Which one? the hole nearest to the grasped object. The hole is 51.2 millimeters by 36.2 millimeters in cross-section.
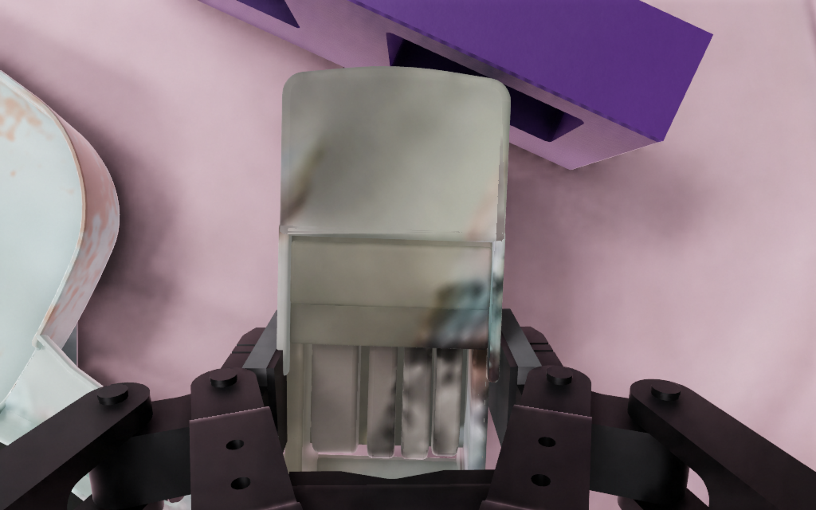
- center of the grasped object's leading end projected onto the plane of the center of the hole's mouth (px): (413, 48)
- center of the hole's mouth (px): (477, 93)
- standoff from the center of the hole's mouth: 8.7 mm
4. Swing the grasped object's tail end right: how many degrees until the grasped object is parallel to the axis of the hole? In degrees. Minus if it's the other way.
-22
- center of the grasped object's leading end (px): (398, 81)
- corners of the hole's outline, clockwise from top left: (385, 30), (586, 122), (549, 142), (390, 70)
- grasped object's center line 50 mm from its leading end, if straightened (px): (314, 272)
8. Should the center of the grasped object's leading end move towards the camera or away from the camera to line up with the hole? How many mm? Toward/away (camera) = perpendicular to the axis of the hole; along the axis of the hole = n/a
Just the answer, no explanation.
away, 13.2 mm
